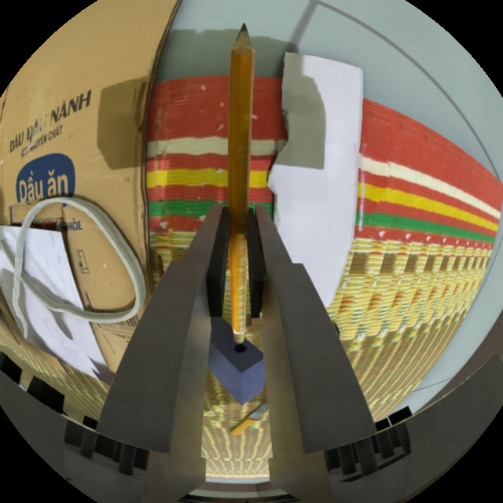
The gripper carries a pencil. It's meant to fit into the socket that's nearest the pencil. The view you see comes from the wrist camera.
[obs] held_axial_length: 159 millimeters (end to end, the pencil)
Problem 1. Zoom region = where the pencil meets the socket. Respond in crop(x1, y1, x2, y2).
crop(180, 280, 280, 380)
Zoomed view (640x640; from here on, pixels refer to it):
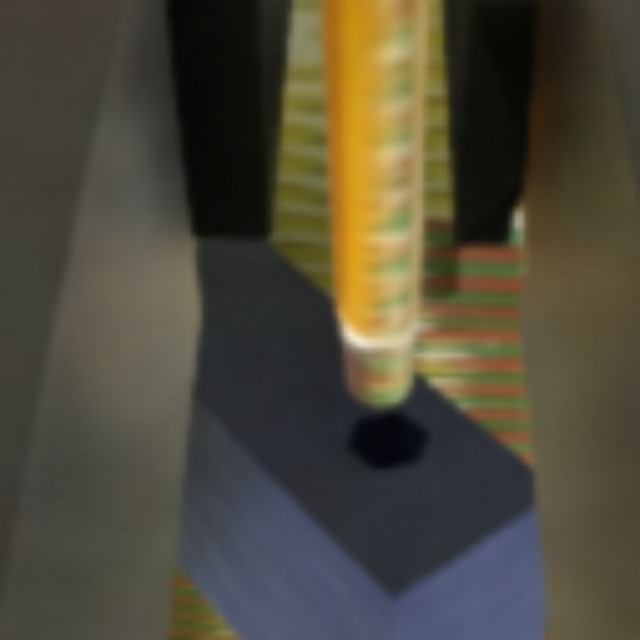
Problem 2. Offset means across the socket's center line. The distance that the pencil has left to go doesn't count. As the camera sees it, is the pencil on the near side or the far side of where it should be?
the near side
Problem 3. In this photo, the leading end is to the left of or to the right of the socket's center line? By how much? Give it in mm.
left, 0.7 mm
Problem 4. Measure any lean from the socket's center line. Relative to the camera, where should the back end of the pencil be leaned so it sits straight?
Away from the camera
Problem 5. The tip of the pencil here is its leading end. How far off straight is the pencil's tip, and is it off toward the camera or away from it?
12°, away from the camera
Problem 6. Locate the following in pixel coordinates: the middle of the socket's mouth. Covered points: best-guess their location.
[387, 440]
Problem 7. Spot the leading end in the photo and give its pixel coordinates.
[379, 382]
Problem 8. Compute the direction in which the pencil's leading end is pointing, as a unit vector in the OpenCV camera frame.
[-0.04, 0.83, 0.55]
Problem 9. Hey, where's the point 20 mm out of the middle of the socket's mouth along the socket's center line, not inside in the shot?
[386, 309]
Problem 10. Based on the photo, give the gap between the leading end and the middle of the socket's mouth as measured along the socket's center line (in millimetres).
11.5 mm
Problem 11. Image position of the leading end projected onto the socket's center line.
[386, 368]
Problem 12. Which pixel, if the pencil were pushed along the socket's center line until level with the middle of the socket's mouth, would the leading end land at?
[381, 454]
